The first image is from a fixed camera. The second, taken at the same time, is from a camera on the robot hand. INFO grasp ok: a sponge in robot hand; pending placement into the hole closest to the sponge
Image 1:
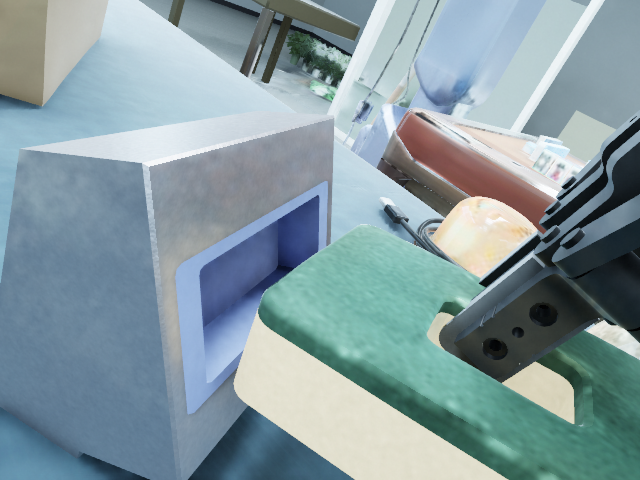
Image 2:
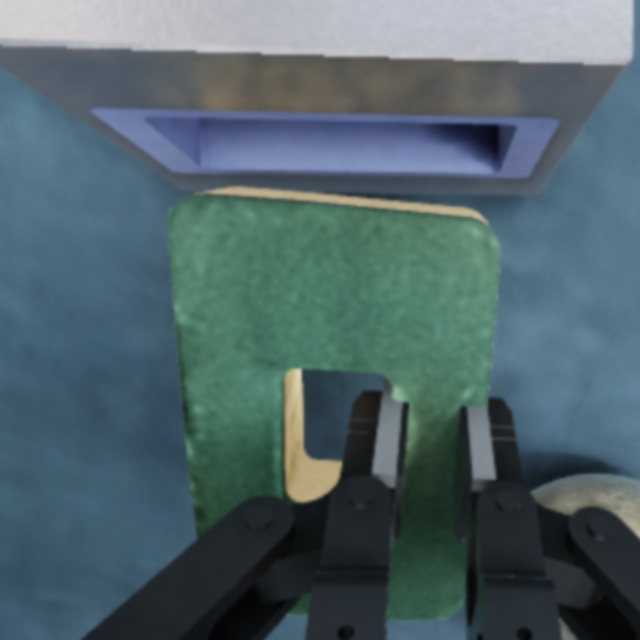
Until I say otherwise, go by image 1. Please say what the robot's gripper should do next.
Tilt the sponge's back end 18° toward the top of the picture and 4° nearer to the camera, pivoting on its leading end. Move the sponge 3.1 mm toward the top of the picture and 1.6 mm nearer to the camera. Then slide it straight in.
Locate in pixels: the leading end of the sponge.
(304,289)
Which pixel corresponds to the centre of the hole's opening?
(273,272)
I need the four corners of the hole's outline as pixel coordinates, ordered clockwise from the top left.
(198,268), (319,193), (317,274), (207,386)
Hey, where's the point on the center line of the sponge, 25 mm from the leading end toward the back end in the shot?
(377,331)
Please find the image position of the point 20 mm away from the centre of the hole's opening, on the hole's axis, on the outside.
(335,284)
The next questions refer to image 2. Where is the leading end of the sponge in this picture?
(348,200)
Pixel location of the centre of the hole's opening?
(345,149)
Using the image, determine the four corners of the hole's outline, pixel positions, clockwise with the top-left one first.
(139,116), (518,124), (498,173), (202,169)
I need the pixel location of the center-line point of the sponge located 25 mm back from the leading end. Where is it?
(346,306)
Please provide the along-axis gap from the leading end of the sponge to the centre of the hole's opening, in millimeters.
10.4 mm
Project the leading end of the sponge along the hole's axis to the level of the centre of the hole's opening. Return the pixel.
(346,154)
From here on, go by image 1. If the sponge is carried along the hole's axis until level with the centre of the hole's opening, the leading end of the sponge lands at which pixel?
(273,282)
